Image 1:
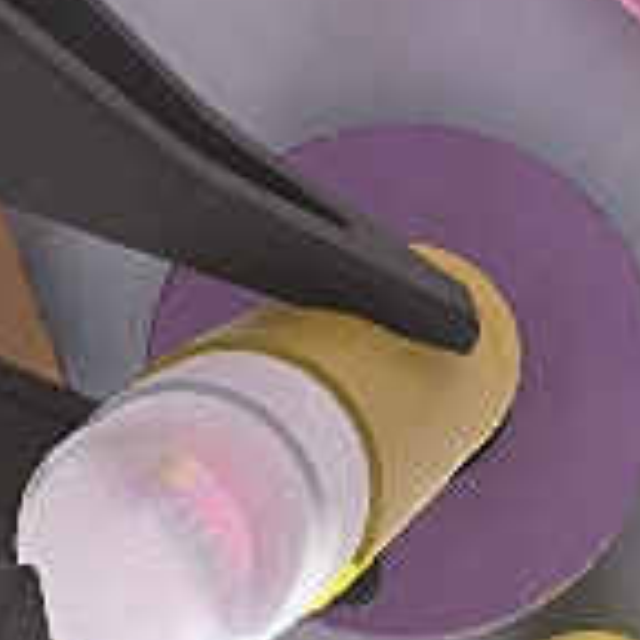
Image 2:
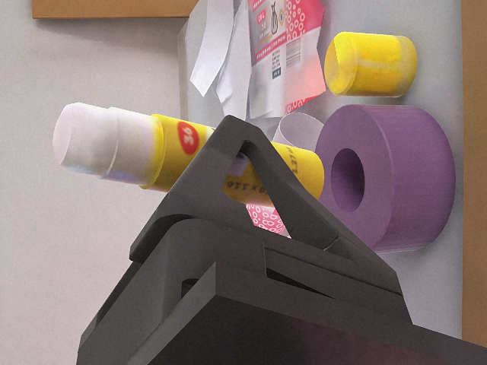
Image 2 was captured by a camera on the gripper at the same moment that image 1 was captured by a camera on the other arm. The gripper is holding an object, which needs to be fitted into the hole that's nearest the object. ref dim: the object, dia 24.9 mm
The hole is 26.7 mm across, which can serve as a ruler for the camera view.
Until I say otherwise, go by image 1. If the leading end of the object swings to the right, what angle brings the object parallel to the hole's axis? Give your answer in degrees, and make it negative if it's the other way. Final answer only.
-9.2
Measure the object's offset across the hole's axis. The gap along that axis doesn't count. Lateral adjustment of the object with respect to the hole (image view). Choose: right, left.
Left
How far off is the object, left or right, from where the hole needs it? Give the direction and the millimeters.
2.0 mm right
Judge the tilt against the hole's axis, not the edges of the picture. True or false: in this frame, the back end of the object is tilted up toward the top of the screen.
False
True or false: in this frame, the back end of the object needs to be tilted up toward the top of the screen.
True
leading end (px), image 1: (411, 353)
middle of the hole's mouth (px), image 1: (402, 376)
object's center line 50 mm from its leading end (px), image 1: (294, 441)
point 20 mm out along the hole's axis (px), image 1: (392, 356)
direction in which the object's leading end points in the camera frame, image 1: [0.19, -0.09, 0.98]
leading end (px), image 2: (303, 181)
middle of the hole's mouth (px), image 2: (346, 180)
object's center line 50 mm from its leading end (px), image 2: (196, 160)
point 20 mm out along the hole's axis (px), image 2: (302, 182)
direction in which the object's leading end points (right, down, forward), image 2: [0.81, 0.14, 0.56]
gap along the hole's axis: 18.5 mm
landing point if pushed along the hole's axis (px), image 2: (344, 179)
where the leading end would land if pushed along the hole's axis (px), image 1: (420, 371)
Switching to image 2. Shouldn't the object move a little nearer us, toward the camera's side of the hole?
Yes
